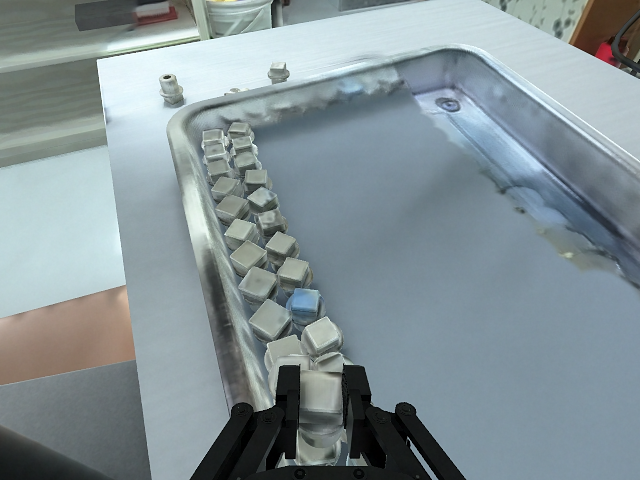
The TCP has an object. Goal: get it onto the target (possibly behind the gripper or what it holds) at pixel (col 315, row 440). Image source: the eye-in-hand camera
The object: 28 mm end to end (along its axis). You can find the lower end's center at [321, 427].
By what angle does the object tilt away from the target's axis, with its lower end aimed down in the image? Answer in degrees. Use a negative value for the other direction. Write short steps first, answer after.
Lower end at [321, 427]
20 mm back along its center line: [320, 401]
If it were straight, that would be at [320, 413]
The difference has a component of 12.7 px up in the image
At about 2.47 px/mm, that's 12.7 / 2.47 = 5.1 mm
Its back end leans asin(5.1 / 20) = 15° that way, so its lower end points down in the image
Answer: 15
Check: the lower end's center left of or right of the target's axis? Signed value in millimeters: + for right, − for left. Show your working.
Lower end at [321, 427], target at [315, 440]
Gap along the axis ≈ 28.3 mm
Pushed straight on, it lands at [321, 444]
Its miss has a component of 5.6 px right
Scale that way ≈ 1.97 px/mm
Offset = 5.6 / 1.97 = 2.8 mm
Answer: 2.8
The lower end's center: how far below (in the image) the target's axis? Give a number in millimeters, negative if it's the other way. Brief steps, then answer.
Lower end at [321, 427], target at [315, 440]
Gap along the axis ≈ 28.3 mm
Pushed straight on, it lands at [321, 444]
Its miss has a component of 4.0 px down in the image
Scale that way ≈ 2.15 px/mm
Offset = 4.0 / 2.15 = 1.9 mm
Answer: 1.9
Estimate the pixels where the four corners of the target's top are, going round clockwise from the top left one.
[296, 423], [330, 419], [336, 457], [299, 462]
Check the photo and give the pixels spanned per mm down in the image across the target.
2.1
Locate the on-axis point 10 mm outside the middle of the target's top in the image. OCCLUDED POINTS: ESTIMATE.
[315, 434]
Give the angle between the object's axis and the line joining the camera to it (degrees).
30°
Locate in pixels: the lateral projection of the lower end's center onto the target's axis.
[314, 423]
